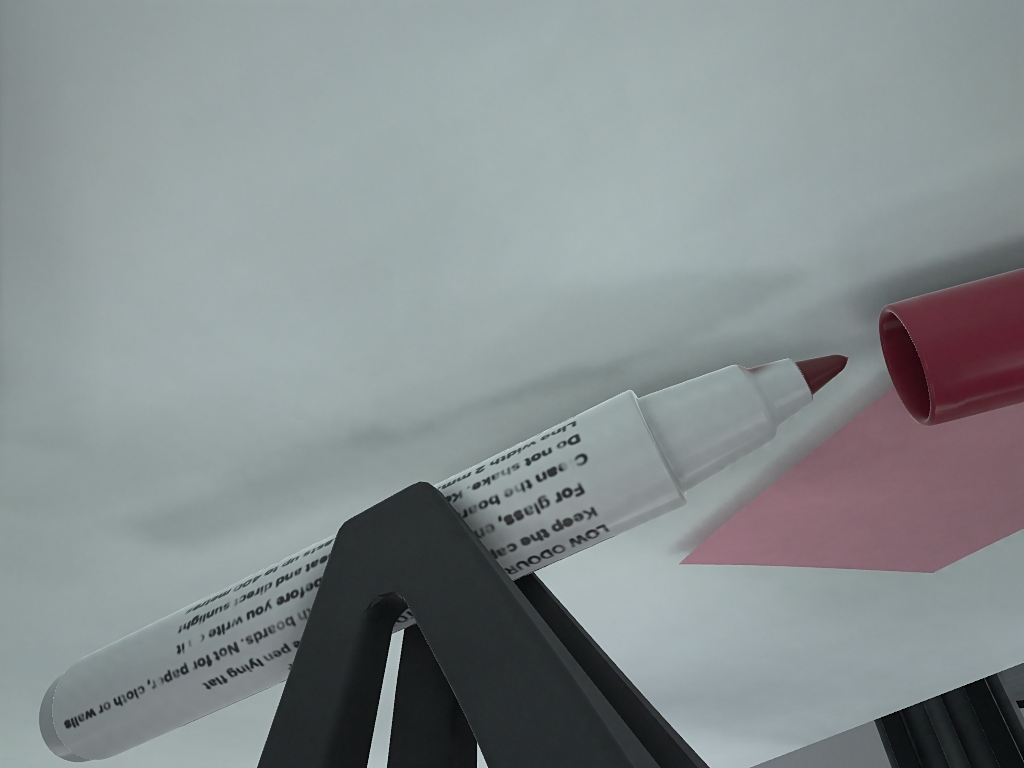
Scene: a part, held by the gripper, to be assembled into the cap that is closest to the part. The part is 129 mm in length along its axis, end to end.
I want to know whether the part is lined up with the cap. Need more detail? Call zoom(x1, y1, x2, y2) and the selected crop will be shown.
zoom(630, 120, 1010, 500)
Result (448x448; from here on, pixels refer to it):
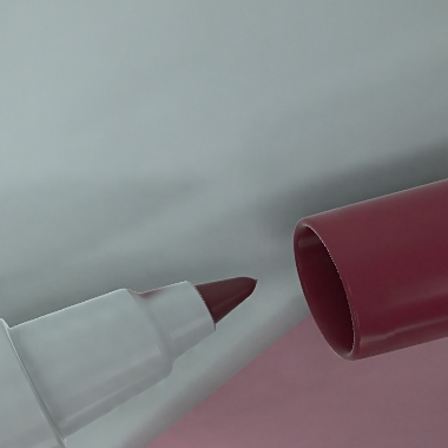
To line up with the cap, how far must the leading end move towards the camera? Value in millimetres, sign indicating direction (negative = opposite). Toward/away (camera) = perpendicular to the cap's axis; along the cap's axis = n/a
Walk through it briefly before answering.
Leading end at [257, 279], cap at [322, 290]
Gap along the axis ≈ 6.1 mm
Pushed straight in, it lands at [322, 262]
Its miss has a component of 9.0 px nearer to the camera
Scale that way ≈ 2.86 px/mm
Offset = 9.0 / 2.86 = 3.1 mm
So: -3.1
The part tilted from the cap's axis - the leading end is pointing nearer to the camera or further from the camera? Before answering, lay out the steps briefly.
If it were straight, the part would be seen about 79° from end-on
It's seen about 77° from end-on
Its rear end leans 79 - 77 = 2° nearer to the camera, so its leading end points further from the camera
So: Further
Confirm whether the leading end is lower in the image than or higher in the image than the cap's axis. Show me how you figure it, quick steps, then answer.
Leading end at [257, 279], cap at [322, 290]
Gap along the axis ≈ 6.1 mm
Pushed straight in, it lands at [322, 262]
Its miss has a component of 27.1 px toward the top of the picture
Scale that way ≈ 9.83 px/mm
Offset = 27.1 / 9.83 = 2.8 mm
So: Higher
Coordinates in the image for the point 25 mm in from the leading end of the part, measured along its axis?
[35, 383]
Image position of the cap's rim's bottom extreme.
[344, 353]
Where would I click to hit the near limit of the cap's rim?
[342, 285]
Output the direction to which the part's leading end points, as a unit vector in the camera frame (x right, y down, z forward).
[0.87, -0.45, -0.21]
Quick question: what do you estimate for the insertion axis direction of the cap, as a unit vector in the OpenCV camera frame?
[0.92, -0.28, -0.28]
